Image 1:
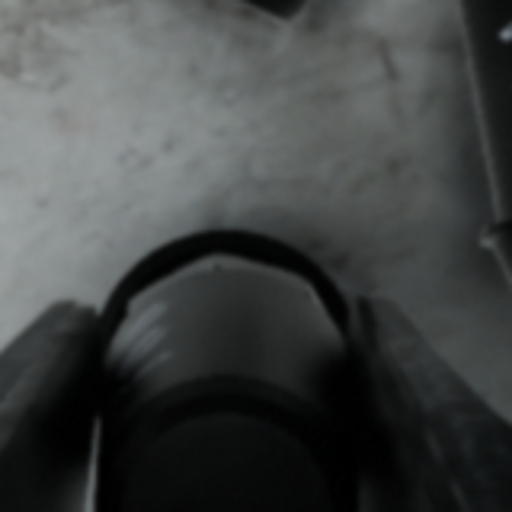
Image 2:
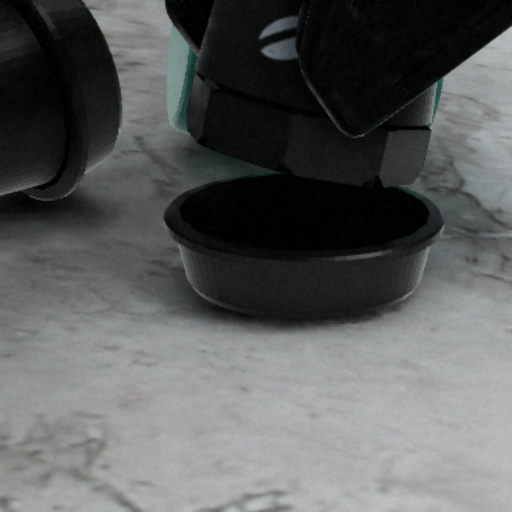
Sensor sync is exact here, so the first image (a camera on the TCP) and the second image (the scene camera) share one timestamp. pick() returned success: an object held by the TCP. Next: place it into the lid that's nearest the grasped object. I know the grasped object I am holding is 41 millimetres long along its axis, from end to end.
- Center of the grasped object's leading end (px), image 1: [228, 370]
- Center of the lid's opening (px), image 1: [226, 368]
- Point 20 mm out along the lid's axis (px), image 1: [225, 387]
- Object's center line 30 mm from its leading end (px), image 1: [227, 467]
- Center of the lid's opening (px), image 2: [306, 210]
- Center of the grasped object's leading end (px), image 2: [302, 154]
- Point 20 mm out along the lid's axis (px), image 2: [308, 62]
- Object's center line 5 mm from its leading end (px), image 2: [309, 117]
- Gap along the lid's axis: 7.6 mm
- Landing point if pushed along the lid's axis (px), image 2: [301, 210]
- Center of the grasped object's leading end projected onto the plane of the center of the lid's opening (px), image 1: [229, 364]
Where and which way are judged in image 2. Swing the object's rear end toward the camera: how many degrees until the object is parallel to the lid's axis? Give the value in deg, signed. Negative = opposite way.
6
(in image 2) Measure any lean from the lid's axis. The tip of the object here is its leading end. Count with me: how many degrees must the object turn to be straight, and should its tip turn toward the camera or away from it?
6 degrees, away from the camera.
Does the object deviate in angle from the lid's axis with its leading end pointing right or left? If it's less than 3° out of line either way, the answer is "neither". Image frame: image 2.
Left
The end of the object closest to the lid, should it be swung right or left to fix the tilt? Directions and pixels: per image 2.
It should be swung right.
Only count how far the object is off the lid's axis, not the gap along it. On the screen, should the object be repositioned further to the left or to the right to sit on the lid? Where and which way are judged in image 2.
It should be repositioned further to the right.
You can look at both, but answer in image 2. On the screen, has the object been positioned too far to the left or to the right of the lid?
It has been positioned too far to the left.
